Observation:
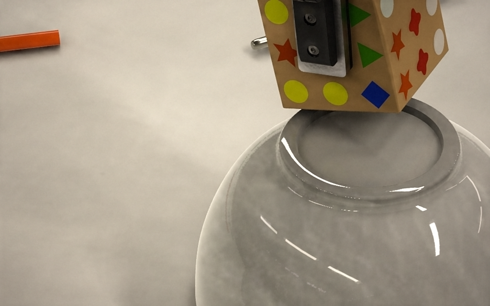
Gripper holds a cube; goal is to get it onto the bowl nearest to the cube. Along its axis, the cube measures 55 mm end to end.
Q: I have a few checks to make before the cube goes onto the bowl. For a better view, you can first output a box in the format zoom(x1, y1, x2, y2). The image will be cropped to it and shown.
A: zoom(230, 0, 490, 260)
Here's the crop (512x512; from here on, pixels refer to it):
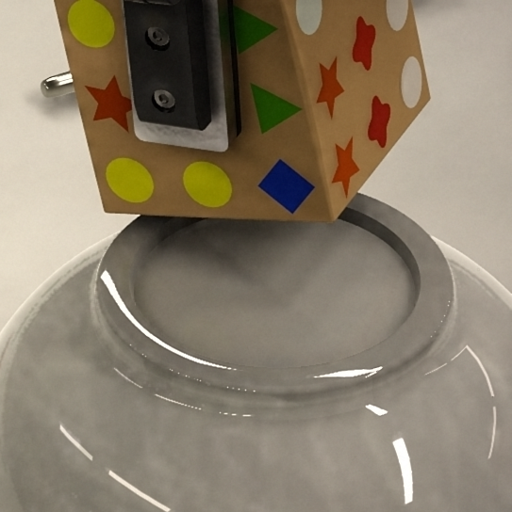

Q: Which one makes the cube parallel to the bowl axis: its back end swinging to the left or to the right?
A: Right

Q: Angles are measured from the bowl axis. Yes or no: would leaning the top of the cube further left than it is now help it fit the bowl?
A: no

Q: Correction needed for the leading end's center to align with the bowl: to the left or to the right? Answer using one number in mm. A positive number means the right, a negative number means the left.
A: 1

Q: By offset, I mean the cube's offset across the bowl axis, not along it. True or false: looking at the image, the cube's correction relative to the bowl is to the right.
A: True
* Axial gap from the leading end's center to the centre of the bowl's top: 10 mm

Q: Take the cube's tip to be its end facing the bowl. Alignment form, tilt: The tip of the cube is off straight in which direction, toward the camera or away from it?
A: The tip is off straight by 7° toward the camera.
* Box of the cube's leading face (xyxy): [104, 96, 433, 226]
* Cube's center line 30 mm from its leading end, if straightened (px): (272, 39)
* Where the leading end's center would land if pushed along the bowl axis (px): (270, 198)
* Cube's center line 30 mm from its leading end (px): (240, 33)
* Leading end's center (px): (270, 158)

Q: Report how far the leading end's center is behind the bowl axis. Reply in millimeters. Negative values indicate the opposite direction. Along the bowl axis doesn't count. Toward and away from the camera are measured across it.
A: 33

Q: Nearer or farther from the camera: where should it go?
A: nearer
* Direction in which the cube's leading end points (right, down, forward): [0.24, 0.85, 0.47]

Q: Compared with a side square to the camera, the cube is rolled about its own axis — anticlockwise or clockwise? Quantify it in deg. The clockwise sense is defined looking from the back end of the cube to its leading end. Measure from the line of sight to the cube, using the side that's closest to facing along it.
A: Clockwise, 30°
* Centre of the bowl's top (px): (274, 290)
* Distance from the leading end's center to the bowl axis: 33 mm
